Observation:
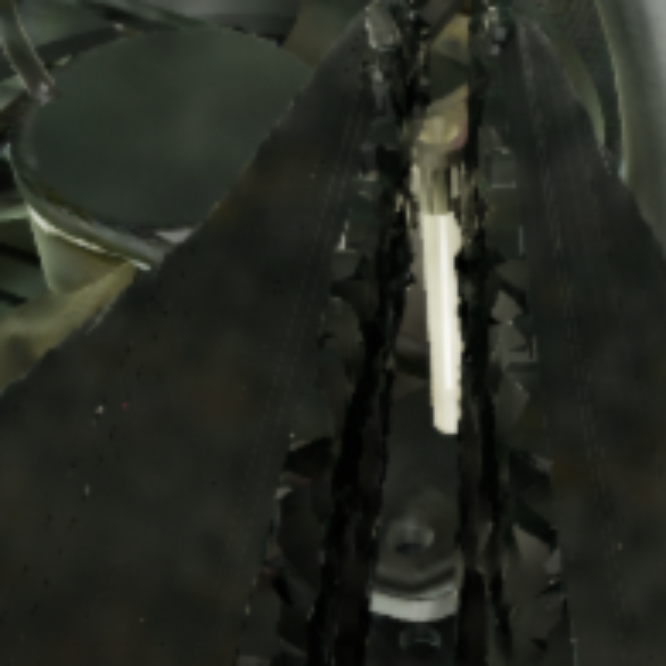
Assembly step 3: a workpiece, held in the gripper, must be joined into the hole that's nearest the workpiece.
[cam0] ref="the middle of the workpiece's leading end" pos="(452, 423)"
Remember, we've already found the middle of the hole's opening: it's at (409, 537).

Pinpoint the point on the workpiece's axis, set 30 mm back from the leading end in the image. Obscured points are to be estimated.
(439, 188)
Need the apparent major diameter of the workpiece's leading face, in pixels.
37 px
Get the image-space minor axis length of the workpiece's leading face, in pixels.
27 px
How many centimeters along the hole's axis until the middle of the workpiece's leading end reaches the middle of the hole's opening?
0.9 cm
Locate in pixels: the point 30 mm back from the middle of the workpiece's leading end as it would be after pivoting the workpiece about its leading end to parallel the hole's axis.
(441, 188)
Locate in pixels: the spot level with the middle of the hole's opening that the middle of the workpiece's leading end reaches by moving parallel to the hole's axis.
(455, 478)
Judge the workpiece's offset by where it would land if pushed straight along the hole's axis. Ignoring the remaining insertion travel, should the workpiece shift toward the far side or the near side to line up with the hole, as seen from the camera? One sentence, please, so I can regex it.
It should shift toward the near side.
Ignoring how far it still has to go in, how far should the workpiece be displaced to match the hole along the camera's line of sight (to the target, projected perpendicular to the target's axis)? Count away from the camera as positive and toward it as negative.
-7 mm
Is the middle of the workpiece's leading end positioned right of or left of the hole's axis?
Right
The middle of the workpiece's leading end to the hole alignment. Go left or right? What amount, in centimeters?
Left, 0.5 cm
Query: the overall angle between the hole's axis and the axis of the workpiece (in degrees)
0.3 deg
